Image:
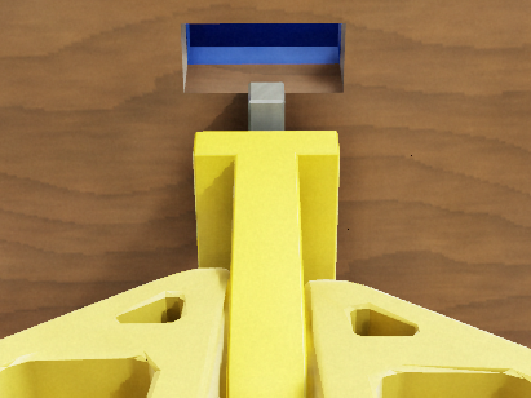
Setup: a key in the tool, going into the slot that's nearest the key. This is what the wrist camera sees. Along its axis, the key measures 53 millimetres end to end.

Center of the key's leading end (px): [266, 138]
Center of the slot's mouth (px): [263, 58]
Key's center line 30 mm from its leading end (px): [267, 333]
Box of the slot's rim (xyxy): [181, 24, 345, 91]
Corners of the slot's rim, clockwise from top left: [181, 24], [345, 24], [342, 91], [184, 91]
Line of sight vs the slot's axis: 32.8°
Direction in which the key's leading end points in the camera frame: [-0.01, -0.50, 0.86]
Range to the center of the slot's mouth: 12.0 cm

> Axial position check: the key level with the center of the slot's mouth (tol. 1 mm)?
Yes
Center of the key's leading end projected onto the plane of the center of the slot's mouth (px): [266, 135]

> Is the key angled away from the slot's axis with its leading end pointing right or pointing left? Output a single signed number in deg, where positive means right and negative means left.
-0.1

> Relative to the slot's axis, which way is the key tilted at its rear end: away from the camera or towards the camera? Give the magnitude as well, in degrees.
Towards, 0.8°

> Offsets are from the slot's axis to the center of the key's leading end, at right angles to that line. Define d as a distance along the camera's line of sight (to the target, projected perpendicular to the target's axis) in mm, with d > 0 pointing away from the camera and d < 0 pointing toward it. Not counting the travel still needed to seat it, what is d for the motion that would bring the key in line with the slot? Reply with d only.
-10.6

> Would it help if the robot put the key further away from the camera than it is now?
No
